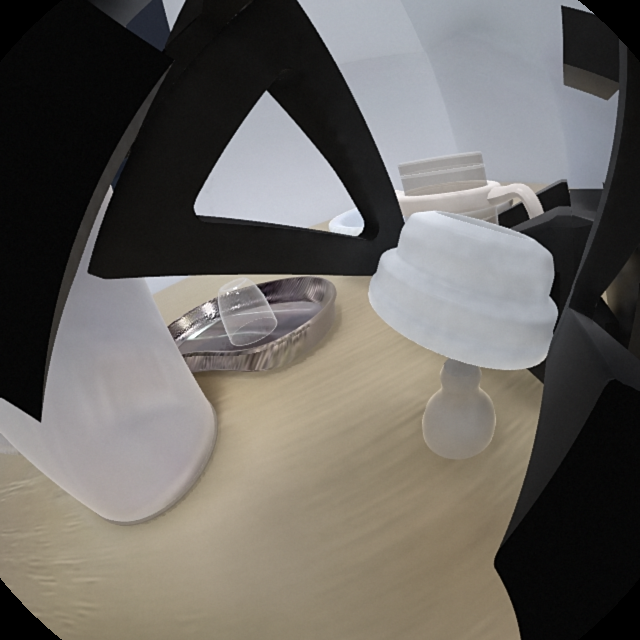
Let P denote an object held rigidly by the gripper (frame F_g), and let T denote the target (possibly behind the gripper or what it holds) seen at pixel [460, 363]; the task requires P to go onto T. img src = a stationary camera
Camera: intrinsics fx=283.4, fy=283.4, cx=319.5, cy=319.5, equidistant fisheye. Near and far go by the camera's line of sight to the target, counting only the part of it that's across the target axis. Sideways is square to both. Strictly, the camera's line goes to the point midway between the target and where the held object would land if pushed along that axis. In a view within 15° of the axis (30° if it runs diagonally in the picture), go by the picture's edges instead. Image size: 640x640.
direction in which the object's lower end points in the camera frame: [-0.08, 0.87, 0.48]
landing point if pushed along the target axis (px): x=463, y=349
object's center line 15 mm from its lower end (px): x=476, y=257
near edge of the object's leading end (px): x=469, y=366
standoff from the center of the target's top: 0.0128 m
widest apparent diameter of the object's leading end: 189 px
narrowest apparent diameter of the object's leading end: 76 px

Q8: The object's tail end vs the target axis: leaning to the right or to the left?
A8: right

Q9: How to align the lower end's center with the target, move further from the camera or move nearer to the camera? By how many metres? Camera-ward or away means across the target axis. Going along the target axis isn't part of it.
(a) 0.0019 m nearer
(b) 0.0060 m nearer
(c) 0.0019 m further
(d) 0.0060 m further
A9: b

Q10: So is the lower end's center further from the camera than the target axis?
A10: yes
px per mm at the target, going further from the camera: 2.4
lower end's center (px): x=461, y=311
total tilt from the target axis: 21 deg
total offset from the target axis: 0.0061 m
